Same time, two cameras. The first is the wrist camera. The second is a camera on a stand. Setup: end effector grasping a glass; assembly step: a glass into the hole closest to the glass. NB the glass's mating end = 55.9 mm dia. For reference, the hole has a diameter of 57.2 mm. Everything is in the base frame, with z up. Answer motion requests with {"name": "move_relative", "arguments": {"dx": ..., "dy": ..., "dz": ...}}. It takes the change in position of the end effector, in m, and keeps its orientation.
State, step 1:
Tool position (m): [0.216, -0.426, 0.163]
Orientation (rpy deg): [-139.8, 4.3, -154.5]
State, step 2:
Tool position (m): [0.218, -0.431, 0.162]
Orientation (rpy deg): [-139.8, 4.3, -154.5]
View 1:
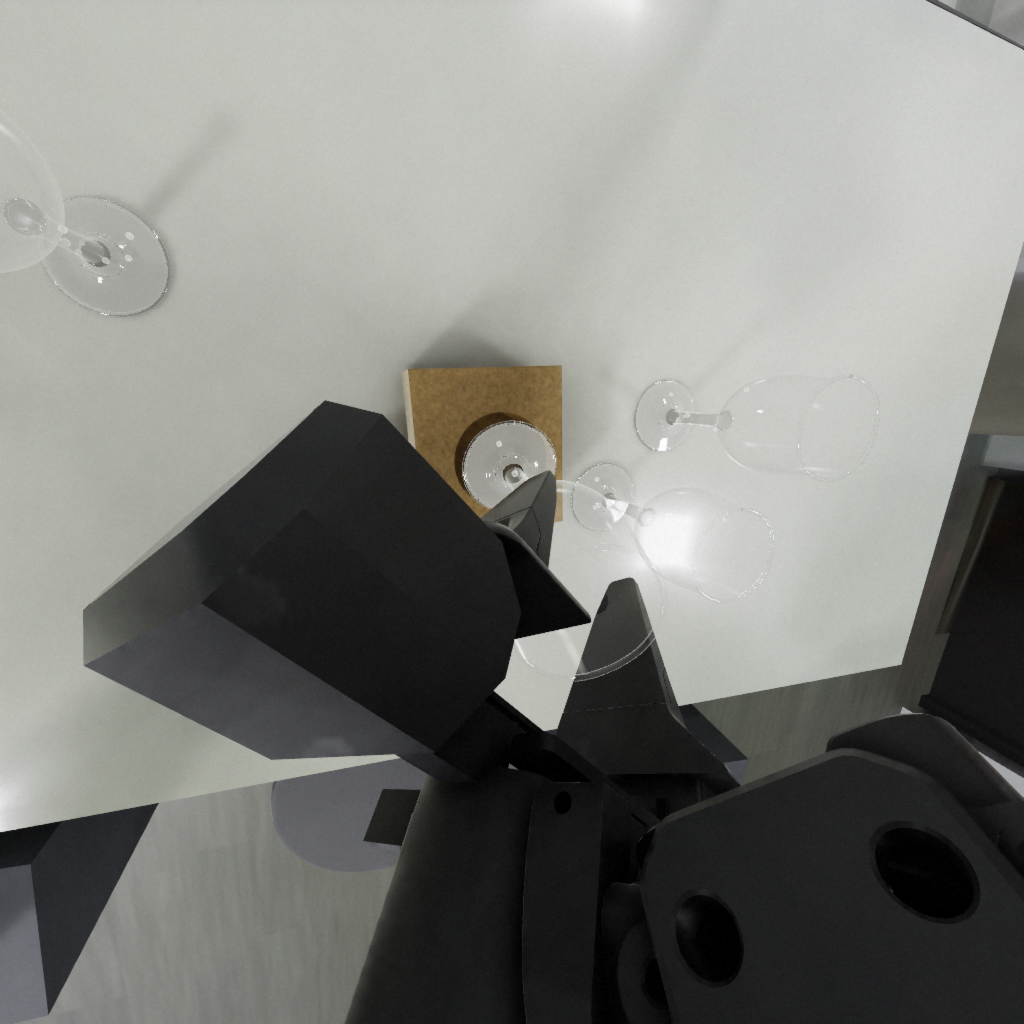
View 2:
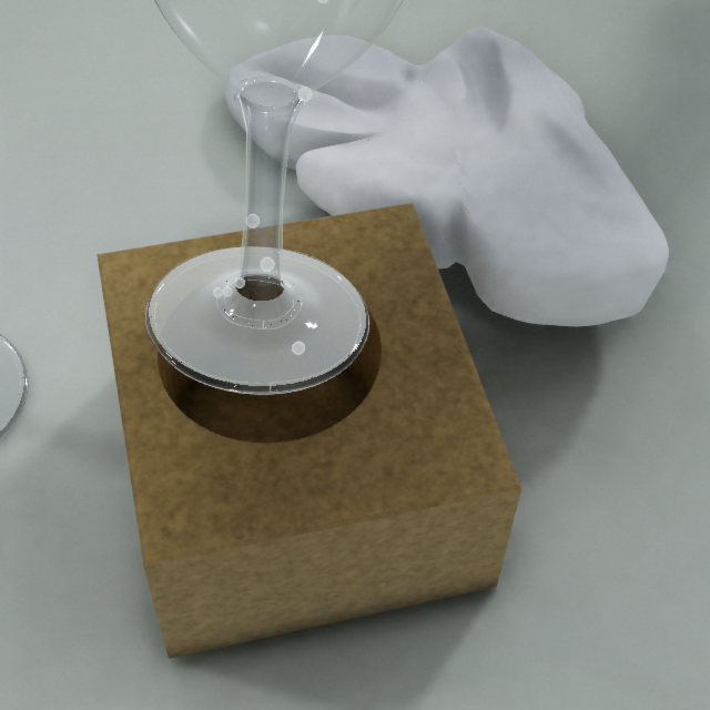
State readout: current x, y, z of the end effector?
[0.218, -0.431, 0.162]
